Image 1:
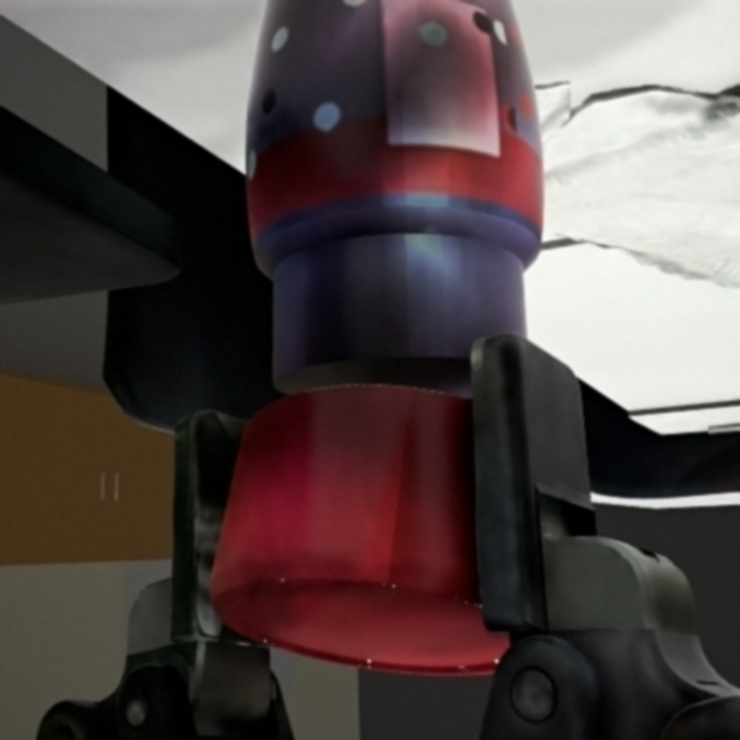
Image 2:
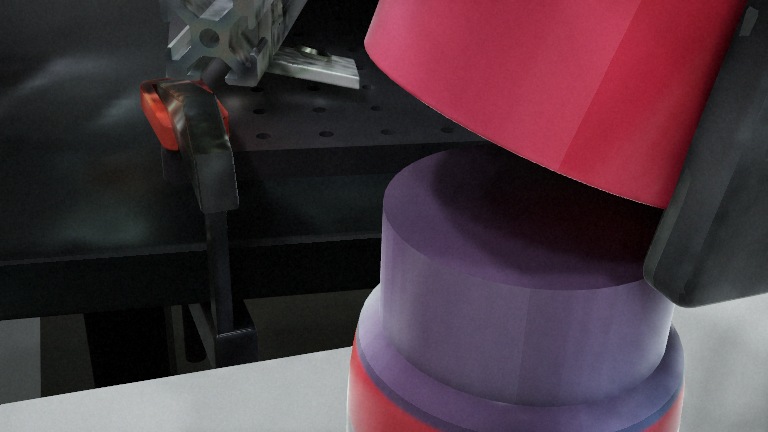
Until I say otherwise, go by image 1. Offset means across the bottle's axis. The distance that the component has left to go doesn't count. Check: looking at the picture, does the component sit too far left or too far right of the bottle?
Too far left

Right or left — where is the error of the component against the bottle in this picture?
Left

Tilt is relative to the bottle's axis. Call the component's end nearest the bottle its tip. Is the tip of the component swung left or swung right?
It's swung right.

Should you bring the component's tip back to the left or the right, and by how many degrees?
The left, 8.4°

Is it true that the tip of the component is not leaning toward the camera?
Yes

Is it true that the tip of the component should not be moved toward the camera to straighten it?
No

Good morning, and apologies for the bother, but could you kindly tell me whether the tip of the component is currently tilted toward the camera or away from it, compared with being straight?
Away
